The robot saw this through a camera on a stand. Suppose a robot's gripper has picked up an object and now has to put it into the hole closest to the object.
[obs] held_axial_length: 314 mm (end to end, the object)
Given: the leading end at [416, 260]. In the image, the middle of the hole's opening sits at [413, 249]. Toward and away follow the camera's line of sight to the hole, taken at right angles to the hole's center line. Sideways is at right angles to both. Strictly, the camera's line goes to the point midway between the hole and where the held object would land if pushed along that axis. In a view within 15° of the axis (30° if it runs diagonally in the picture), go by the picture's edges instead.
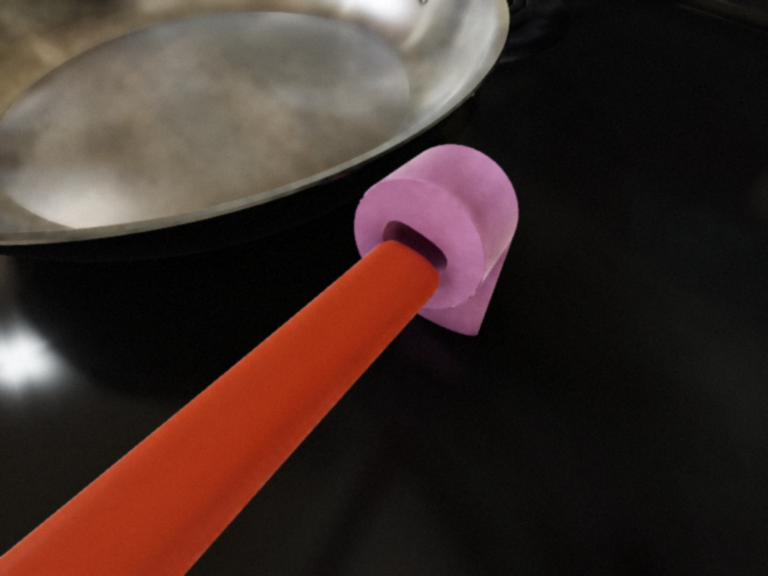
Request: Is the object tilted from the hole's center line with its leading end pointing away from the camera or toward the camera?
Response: Away
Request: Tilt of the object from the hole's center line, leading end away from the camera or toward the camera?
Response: Away
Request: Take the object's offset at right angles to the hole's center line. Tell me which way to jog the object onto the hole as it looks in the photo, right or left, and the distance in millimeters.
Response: Left, 2.1 millimeters
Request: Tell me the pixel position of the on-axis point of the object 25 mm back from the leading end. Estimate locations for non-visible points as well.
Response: [356, 317]
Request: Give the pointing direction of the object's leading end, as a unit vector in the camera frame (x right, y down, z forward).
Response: [0.50, -0.48, 0.72]
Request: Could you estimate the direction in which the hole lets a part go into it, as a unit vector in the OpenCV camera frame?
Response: [0.52, -0.54, 0.66]
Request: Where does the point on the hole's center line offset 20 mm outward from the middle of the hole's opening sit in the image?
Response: [367, 295]
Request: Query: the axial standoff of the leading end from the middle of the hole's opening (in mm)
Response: 2.8
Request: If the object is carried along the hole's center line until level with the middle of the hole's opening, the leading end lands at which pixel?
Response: [421, 254]
